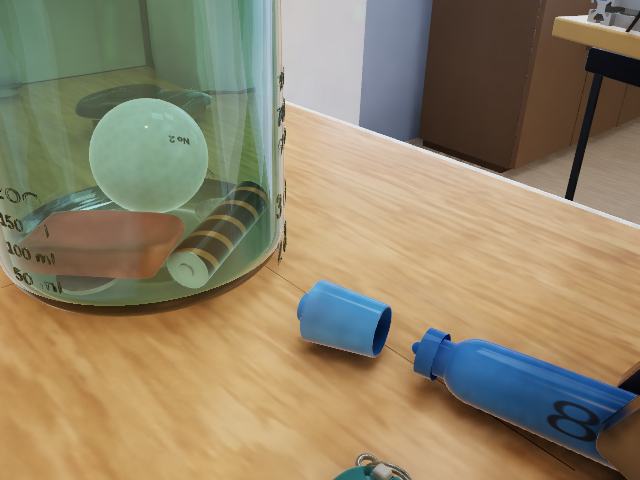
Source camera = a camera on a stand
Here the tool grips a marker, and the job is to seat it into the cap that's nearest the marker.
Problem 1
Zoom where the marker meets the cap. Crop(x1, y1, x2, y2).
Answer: crop(350, 180, 640, 470)
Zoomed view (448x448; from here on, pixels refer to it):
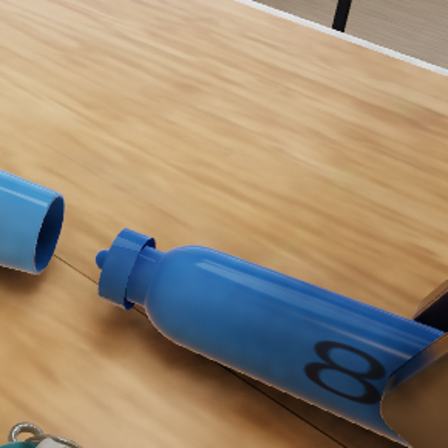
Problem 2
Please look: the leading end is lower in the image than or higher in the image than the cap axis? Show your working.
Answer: Leading end at [95, 256], cap at [49, 233]
Gap along the axis ≈ 9.5 mm
Pushed straight in, it lands at [45, 239]
Its miss has a component of 7.1 px down in the image
Scale that way ≈ 5.61 px/mm
Offset = 7.1 / 5.61 = 1.3 mm
Final answer: Lower
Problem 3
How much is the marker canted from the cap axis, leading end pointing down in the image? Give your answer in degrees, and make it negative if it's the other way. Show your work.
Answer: Leading end at [95, 256]
30 mm back along its center line: [267, 324]
If it were straight, that would be at [272, 312]
The difference has a component of 13.0 px down in the image
At about 6.28 px/mm, that's 13.0 / 6.28 = 2.1 mm
Its tail end leans asin(2.1 / 30) = 4° that way, so its leading end points up in the image
Final answer: -4
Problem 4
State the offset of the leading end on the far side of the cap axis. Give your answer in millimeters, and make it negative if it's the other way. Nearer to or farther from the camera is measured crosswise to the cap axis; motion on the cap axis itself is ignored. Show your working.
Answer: Leading end at [95, 256], cap at [49, 233]
Gap along the axis ≈ 9.5 mm
Pushed straight in, it lands at [45, 239]
Its miss has a component of 2.5 px towards the camera
Scale that way ≈ 1.46 px/mm
Offset = 2.5 / 1.46 = 1.7 mm
Final answer: -1.7
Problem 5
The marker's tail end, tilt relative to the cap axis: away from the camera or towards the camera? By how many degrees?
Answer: Towards, 4°
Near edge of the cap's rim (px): [39, 230]
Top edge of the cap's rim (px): [60, 196]
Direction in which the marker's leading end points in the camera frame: [-0.84, -0.28, 0.47]
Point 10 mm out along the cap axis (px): [102, 250]
